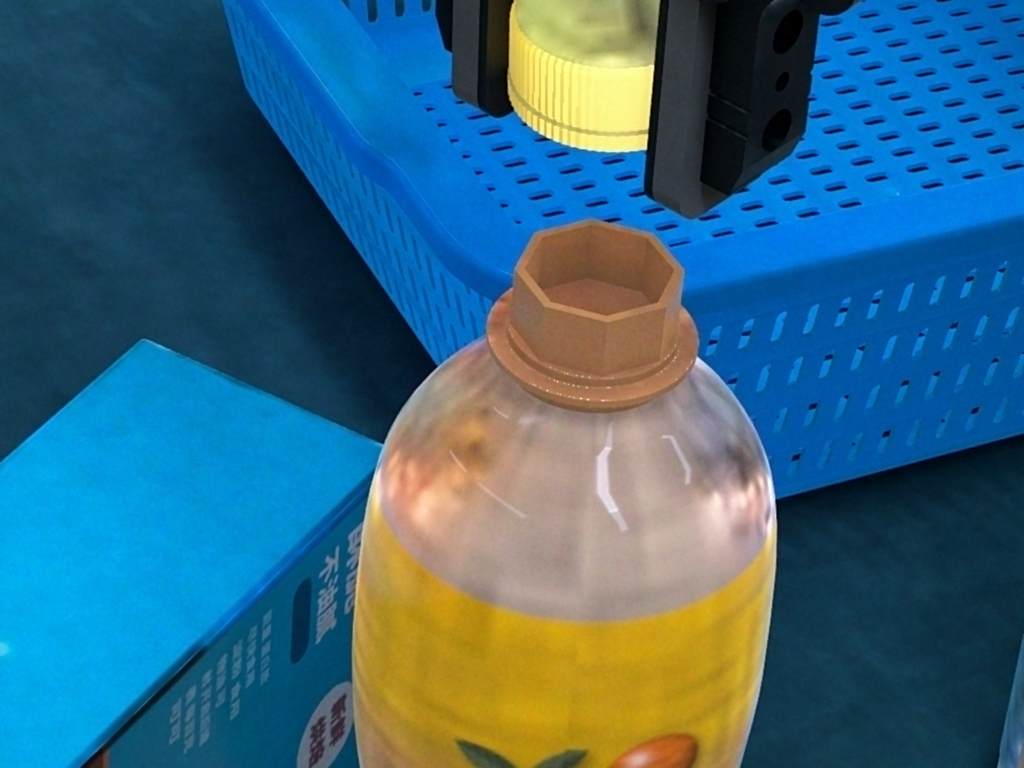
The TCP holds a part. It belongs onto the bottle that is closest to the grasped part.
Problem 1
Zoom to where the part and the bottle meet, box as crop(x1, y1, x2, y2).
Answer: crop(370, 0, 830, 460)
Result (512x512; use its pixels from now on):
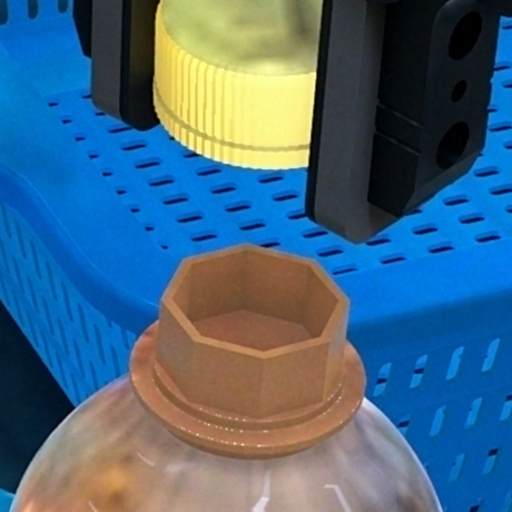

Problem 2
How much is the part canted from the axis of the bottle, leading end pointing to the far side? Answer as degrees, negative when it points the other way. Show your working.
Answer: If it were straight, the part would be seen about 56° from end-on
It's seen about 54° from end-on
Its rear end leans 56 - 54 = 2° to the near side, so its leading end points to the far side
Final answer: 2

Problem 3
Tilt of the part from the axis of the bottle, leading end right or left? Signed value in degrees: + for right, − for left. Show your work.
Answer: Leading end at (273, 98)
10 mm back along its center line: (273, 34)
If it were straight, that would be at (279, 32)
The difference has a component of 5.8 px left
At about 7.96 px/mm, that's 5.8 / 7.96 = 0.7 mm
Its rear end leans asin(0.7 / 10) = 4° that way, so its leading end points right
Final answer: 4
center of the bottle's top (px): (255, 299)
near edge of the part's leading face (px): (266, 170)
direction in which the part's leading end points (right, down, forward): [0.01, 0.76, 0.65]
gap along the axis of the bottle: 31.9 mm
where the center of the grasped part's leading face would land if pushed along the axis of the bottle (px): (254, 298)
